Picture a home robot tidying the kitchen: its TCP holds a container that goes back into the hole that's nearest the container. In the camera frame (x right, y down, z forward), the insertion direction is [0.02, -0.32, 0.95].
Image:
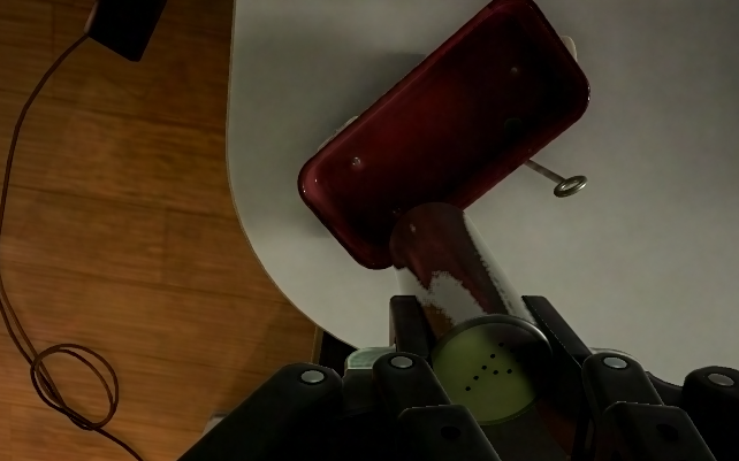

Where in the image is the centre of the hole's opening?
(440, 141)

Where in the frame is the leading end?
(432, 243)

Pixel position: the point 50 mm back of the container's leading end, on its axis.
(461, 310)

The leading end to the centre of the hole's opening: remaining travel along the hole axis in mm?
Unclear when looking along the axis: about 0 to 12 mm. A side view would settle it.

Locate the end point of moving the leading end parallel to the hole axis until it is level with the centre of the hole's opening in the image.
(431, 239)

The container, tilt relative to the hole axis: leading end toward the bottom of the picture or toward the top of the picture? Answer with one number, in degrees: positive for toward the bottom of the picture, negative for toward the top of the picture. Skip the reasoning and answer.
-7

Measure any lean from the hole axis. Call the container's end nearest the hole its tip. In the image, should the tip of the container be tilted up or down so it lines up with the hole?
down

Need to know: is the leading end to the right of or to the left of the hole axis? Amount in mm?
left, 2 mm

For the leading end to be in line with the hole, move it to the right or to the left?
right

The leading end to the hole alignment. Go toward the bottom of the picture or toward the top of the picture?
up

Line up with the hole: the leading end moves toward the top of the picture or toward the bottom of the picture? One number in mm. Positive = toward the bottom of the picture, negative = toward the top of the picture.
-35
